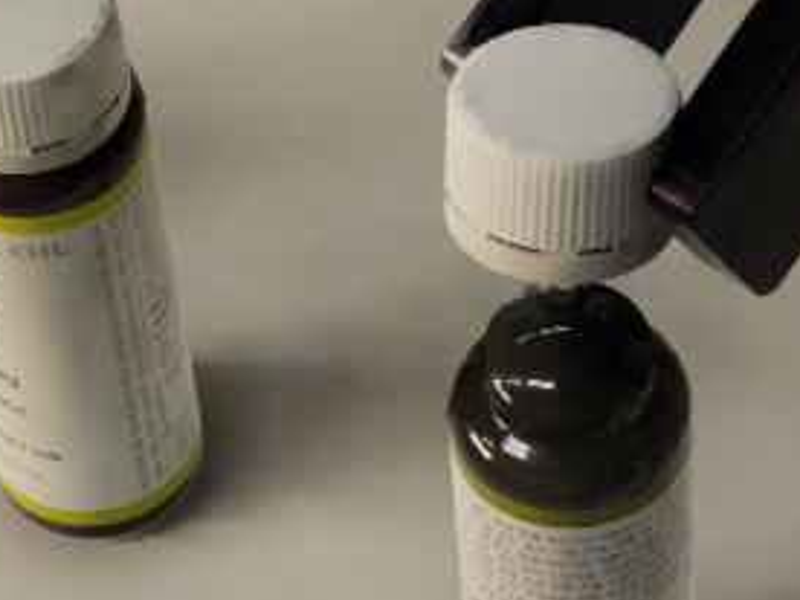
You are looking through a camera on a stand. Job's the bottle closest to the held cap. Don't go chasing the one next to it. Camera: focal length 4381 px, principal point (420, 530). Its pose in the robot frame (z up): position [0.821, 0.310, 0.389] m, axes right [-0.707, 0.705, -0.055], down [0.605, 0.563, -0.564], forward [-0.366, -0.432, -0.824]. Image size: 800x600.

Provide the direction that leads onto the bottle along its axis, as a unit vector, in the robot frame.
[0.00, 0.00, -1.00]
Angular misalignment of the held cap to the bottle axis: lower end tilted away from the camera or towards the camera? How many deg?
Towards, 12°
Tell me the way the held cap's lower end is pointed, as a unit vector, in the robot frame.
[0.19, 0.11, -0.98]
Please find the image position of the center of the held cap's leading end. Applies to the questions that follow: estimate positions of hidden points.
(561, 211)
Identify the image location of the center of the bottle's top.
(567, 345)
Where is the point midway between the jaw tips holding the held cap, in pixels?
(602, 182)
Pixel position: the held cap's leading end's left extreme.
(444, 211)
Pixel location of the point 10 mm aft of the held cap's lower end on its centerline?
(564, 124)
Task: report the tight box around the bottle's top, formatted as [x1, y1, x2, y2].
[483, 278, 652, 413]
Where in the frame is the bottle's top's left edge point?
(482, 349)
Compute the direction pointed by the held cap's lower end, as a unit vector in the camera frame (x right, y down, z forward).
[0.00, 0.73, 0.69]
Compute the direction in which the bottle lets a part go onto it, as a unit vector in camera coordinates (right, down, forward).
[0.05, 0.56, 0.82]
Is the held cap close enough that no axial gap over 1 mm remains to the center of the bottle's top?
No
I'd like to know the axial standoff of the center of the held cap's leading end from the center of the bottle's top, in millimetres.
20.9 mm
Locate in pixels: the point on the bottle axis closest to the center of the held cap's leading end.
(561, 207)
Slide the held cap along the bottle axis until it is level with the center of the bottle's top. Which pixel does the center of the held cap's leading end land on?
(568, 348)
